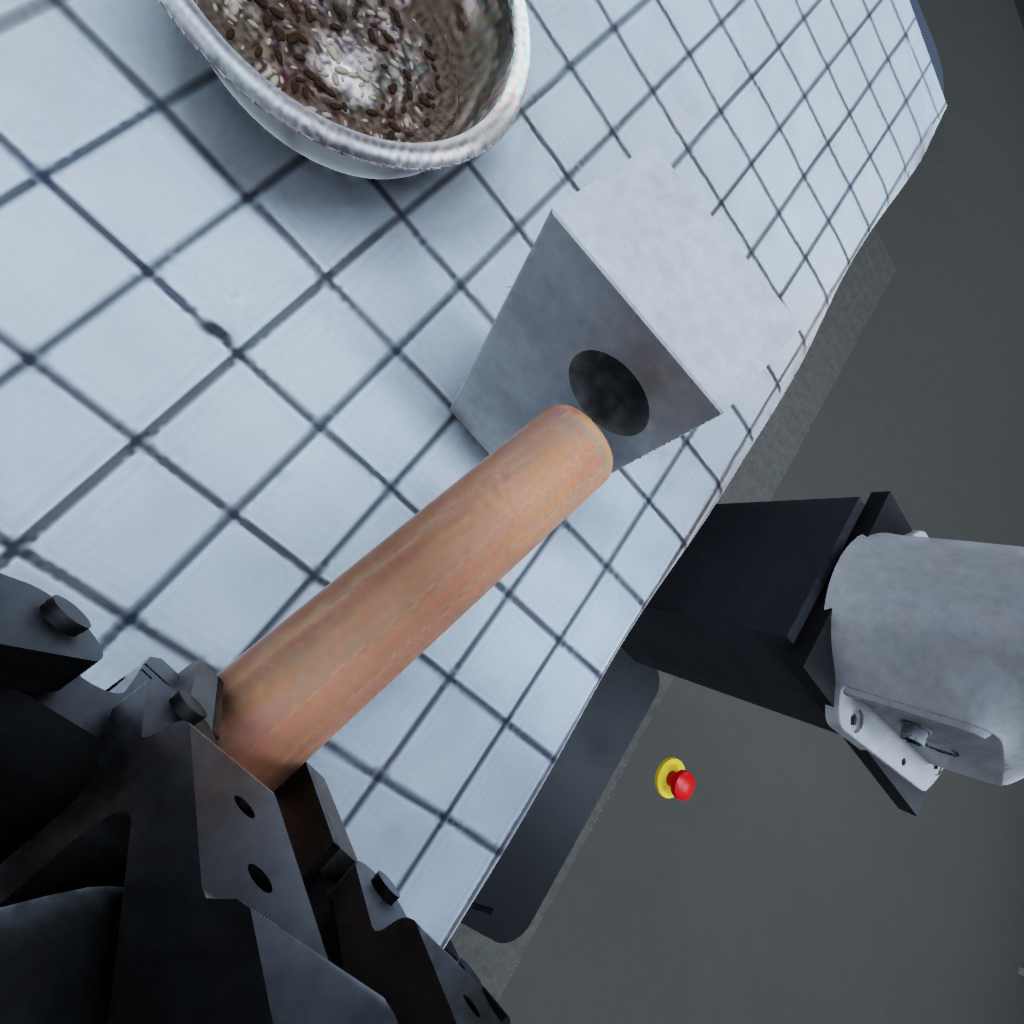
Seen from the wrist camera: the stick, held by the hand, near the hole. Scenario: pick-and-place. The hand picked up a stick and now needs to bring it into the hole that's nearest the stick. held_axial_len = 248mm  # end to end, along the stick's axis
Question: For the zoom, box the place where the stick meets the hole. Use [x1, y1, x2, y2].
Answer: [310, 330, 750, 770]
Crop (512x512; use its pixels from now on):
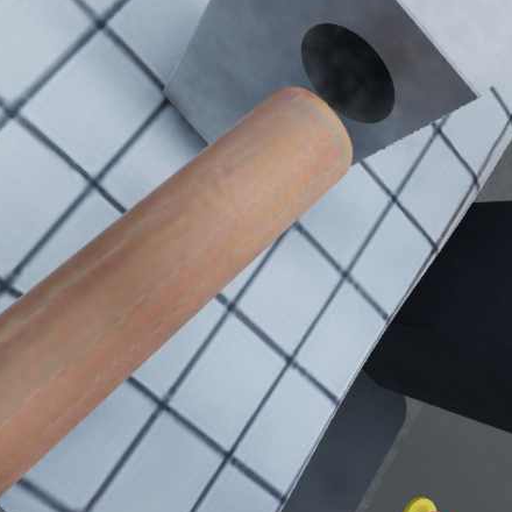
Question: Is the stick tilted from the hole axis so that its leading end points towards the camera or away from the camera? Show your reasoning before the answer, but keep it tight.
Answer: If it were straight, the stick would be seen about 57° from end-on
It's seen about 58° from end-on
Its tail end leans 58 - 57 = 1° away from the camera, so its leading end points towards the camera
Answer: towards
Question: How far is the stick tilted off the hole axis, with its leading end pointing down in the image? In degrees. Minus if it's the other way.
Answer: 2
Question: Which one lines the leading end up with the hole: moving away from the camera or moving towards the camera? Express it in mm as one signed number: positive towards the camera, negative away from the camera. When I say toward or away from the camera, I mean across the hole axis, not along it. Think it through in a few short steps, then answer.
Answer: Leading end at [317, 126], hole at [345, 75]
Gap along the axis ≈ 15.3 mm
Pushed straight in, it lands at [353, 92]
Its miss has a component of 6.0 px away from the camera
Scale that way ≈ 2.48 px/mm
Offset = 6.0 / 2.48 = 2.4 mm
Answer: 2.4
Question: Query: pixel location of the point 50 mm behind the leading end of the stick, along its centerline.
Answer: [170, 253]
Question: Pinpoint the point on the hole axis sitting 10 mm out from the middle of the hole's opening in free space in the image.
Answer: [322, 97]
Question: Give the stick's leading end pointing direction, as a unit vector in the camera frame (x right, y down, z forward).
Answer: [0.71, -0.62, 0.34]
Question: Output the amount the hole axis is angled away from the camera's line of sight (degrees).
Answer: 51°
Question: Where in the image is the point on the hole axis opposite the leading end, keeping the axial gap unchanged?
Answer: [309, 109]
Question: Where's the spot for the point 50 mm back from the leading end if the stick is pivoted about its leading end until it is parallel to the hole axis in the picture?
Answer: [177, 258]
